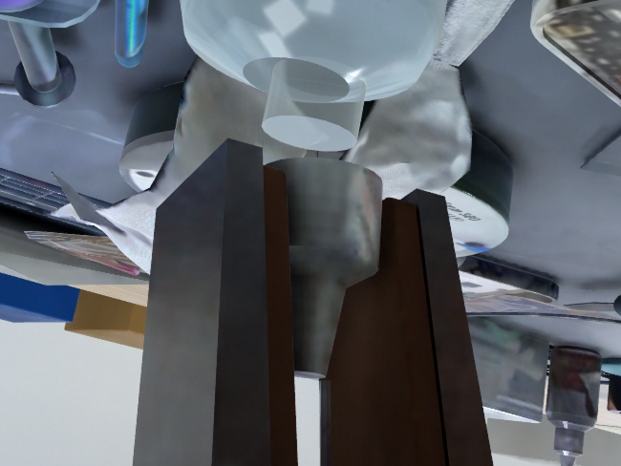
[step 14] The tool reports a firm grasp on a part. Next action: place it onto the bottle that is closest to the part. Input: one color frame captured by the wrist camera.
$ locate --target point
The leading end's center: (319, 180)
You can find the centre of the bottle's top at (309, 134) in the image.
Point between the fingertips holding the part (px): (299, 210)
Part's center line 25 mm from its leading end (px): (299, 430)
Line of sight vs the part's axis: 70°
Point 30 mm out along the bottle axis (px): (254, 441)
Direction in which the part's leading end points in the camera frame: [0.11, -0.93, 0.35]
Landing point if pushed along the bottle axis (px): (324, 149)
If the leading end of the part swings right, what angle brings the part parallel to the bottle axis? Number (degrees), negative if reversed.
5
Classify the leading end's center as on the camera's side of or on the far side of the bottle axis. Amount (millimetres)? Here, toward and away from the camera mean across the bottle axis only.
Far side, 4 mm
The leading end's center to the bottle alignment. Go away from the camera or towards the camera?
Towards
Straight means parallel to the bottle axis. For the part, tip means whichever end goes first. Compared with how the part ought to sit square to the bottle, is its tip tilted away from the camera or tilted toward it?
Away from the camera
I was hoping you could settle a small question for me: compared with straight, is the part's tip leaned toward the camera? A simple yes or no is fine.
No
